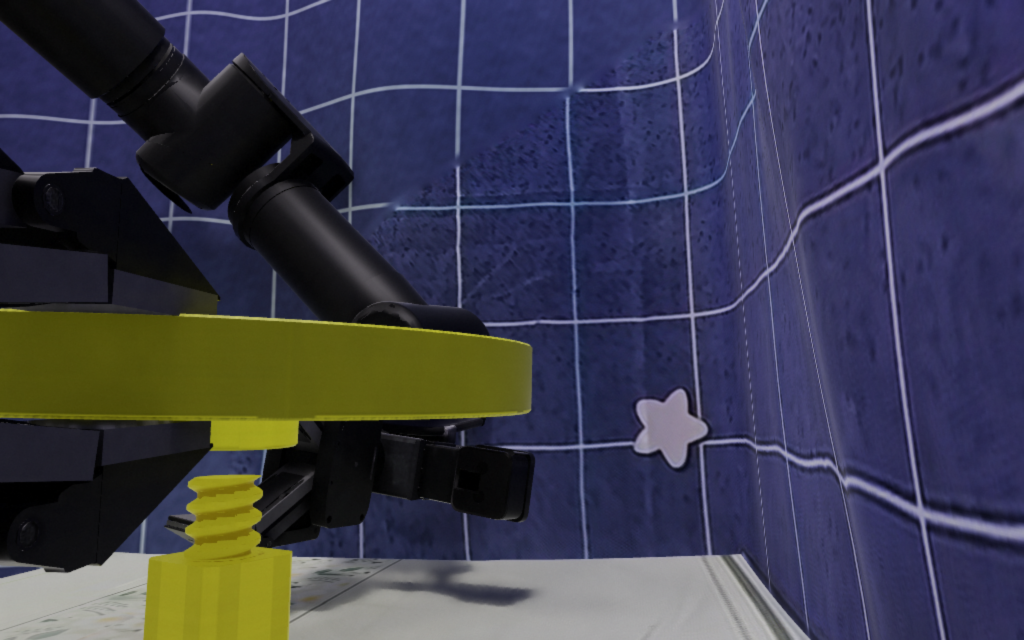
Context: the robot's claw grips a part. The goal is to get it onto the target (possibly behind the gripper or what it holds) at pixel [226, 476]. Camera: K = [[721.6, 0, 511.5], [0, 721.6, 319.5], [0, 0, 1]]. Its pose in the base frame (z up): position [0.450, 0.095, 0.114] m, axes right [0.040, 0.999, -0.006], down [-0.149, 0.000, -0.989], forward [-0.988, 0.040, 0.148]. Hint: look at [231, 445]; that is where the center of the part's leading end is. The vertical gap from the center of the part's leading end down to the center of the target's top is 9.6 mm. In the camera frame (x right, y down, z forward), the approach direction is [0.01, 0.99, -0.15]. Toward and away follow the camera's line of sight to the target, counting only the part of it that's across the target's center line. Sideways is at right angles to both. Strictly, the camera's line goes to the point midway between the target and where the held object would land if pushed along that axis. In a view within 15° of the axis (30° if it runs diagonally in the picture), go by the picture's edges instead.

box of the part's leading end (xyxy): [160, 440, 297, 450]
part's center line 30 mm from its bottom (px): [236, 352]
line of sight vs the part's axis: 85 degrees
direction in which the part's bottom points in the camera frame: [-0.02, 1.00, -0.09]
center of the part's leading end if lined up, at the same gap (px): [228, 445]
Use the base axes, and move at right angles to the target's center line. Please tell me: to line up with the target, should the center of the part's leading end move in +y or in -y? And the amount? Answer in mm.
+y, 1.6 mm
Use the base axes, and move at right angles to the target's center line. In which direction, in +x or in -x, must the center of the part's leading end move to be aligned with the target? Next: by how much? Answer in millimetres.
+x, 7.4 mm
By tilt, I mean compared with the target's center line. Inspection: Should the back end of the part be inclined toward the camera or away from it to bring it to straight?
The back end should be inclined 4° away from the camera.
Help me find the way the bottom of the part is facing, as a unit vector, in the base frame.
[-0.06, -0.02, -1.00]
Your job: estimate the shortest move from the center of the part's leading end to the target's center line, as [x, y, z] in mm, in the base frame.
[7.4, 1.6, 0.0]
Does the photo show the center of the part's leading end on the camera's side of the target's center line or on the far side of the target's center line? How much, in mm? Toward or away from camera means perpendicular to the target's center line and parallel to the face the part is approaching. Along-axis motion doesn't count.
Hard to tell from this view: probably between 8.0 mm to the camera's side and 13.0 mm to the far side. I'd look again from closer, or from another side.
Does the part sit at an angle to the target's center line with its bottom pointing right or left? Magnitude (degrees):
0 degrees
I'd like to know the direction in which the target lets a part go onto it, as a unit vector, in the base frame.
[0.00, 0.00, -1.00]
